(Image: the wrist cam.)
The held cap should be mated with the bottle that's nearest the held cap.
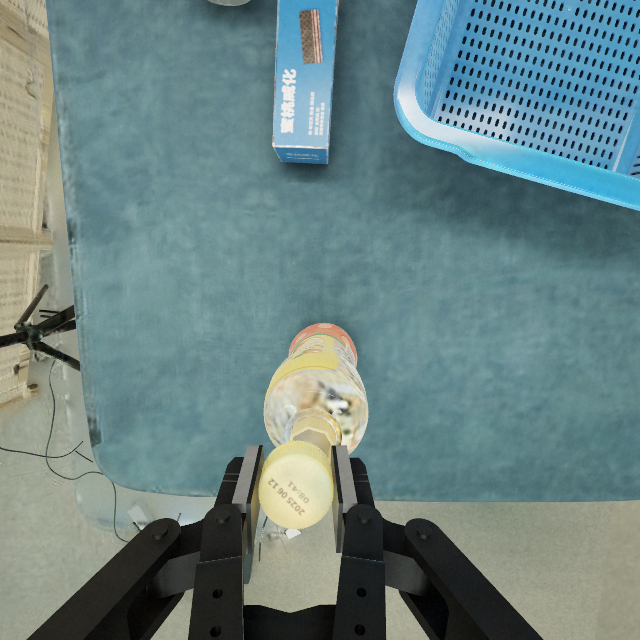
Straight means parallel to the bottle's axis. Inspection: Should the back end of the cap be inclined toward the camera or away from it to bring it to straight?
The back end should be inclined 9° away from the camera.
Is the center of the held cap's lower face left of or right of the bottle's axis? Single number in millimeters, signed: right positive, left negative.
-5
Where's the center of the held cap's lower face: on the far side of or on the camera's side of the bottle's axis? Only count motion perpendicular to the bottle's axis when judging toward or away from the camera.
Camera's side
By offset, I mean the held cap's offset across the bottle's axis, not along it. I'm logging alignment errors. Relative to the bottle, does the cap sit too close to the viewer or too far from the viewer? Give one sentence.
It sits too close to the viewer.
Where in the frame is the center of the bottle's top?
[311, 450]
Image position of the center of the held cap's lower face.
[297, 475]
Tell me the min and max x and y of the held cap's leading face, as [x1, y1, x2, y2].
[261, 440, 332, 510]
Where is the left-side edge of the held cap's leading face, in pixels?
[262, 470]
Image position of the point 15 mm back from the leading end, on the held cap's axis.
[296, 491]
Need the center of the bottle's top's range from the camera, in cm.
20.5 cm
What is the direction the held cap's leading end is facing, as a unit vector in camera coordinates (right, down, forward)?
[-0.03, -0.01, 1.00]
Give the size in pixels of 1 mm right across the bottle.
2.0
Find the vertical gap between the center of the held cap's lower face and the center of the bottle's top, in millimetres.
28 mm
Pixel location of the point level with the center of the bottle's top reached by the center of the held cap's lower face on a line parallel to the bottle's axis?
[302, 445]
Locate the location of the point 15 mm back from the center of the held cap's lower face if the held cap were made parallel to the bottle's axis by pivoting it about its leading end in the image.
[293, 496]
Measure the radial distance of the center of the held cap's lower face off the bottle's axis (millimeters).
5 mm
